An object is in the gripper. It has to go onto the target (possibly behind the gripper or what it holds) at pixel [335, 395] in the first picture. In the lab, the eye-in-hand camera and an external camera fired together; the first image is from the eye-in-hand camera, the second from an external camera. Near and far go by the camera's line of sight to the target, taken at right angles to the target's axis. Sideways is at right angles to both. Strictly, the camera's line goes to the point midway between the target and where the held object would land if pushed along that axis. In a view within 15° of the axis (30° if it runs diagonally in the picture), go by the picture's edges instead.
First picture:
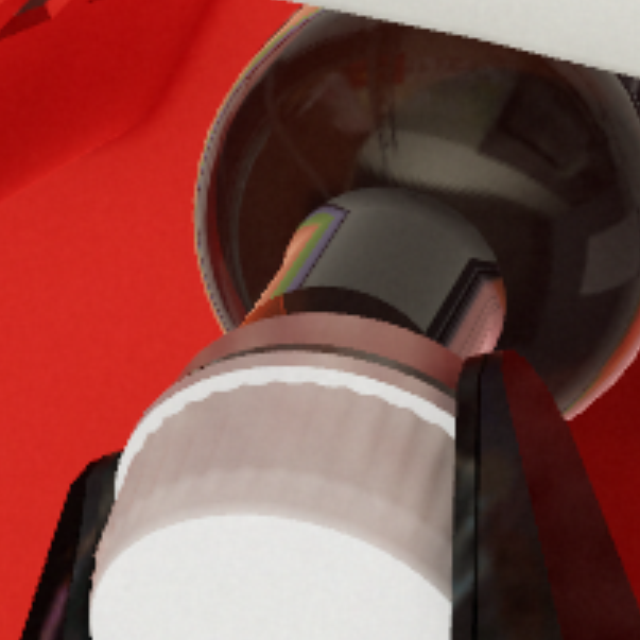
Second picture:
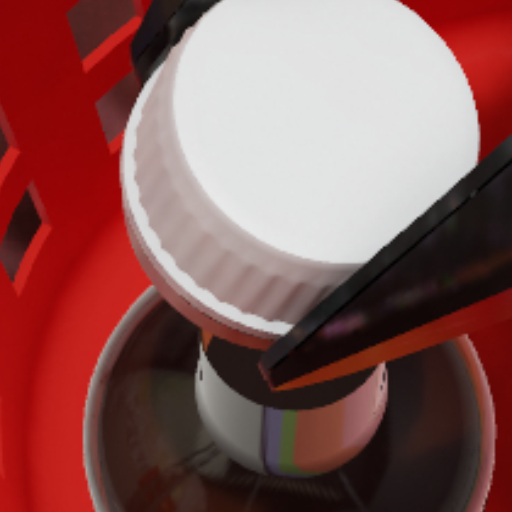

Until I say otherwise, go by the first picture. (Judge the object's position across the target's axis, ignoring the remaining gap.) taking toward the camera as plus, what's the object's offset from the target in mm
+3 mm

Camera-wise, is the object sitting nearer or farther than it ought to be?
nearer

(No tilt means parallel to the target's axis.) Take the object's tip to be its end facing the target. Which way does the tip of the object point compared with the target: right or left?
Left

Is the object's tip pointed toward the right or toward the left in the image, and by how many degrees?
Toward the left, 7°

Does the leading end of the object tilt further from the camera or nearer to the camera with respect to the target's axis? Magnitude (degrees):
nearer, 12°

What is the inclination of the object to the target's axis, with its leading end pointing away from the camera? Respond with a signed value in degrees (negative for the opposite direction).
-12
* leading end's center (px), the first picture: [348, 463]
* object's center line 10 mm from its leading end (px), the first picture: [308, 592]
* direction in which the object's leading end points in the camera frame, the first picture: [0.23, -0.64, 0.73]
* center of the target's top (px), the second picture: [294, 317]
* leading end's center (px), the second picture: [270, 210]
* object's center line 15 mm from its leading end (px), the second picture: [328, 116]
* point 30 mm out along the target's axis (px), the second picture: [302, 147]
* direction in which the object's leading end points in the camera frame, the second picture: [-0.24, 0.30, 0.92]
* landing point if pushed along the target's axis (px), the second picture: [269, 272]
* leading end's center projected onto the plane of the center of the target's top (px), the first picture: [393, 373]

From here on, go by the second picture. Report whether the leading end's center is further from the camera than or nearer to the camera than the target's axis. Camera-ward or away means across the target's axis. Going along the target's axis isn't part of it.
further

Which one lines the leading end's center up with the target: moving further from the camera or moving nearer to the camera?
nearer
